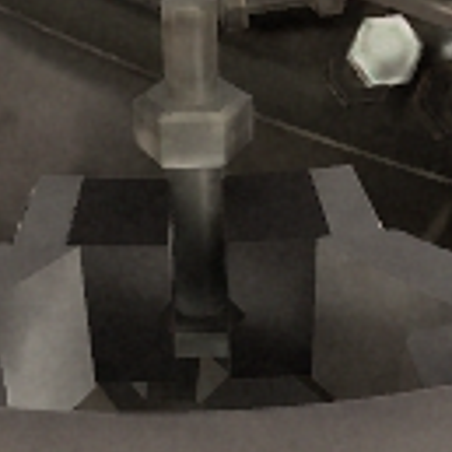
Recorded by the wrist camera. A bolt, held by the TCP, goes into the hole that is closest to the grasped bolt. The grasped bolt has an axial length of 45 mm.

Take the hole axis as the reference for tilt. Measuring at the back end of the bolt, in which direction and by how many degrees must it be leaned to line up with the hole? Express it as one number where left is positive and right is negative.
-5°
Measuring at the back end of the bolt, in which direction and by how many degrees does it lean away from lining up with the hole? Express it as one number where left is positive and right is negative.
+5°
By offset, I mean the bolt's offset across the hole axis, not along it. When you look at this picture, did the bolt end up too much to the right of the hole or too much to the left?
right
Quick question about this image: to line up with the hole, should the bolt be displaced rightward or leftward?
It should be displaced leftward.
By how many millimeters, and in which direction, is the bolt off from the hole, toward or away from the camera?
3.4 mm away from the camera
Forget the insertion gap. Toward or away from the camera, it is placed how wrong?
Too far away from the camera
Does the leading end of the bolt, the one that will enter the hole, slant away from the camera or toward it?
away
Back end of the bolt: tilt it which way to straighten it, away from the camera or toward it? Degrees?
Away from the camera, 7°
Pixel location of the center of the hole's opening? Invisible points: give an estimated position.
[174, 371]
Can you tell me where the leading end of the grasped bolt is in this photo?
[201, 331]
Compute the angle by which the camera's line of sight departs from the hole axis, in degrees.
51°
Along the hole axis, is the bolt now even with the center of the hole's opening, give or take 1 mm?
No
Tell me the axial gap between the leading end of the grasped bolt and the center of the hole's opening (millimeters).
4.4 mm
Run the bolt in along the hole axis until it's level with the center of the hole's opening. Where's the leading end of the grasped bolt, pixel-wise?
[198, 357]
